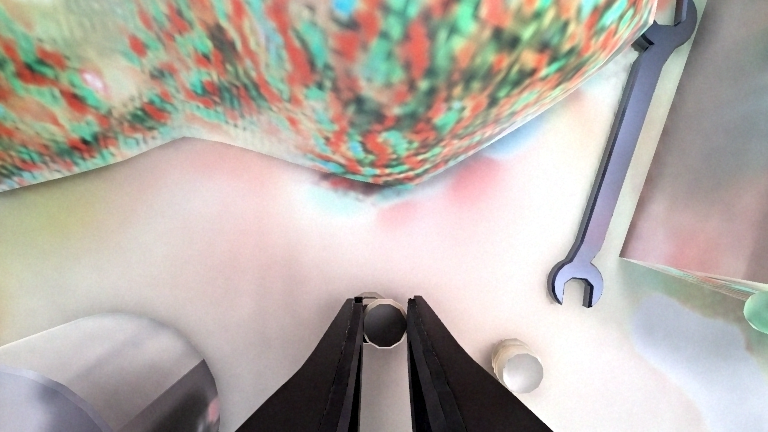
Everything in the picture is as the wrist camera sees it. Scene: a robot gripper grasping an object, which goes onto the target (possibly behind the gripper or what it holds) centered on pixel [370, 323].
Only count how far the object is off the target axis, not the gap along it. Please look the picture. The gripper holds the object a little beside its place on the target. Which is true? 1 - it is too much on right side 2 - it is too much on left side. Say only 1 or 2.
1

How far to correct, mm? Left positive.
5.0 mm

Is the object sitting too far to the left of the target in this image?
No

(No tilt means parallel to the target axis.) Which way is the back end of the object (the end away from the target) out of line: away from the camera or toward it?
Toward it

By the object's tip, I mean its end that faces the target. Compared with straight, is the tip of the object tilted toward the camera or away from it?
The tip is tilted 5° away from the camera.

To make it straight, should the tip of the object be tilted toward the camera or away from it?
The tip should be tilted 5° toward the camera.

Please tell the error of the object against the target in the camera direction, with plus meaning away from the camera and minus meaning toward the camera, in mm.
-1.9 mm

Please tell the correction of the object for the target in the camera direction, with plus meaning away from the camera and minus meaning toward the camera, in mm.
+1.9 mm
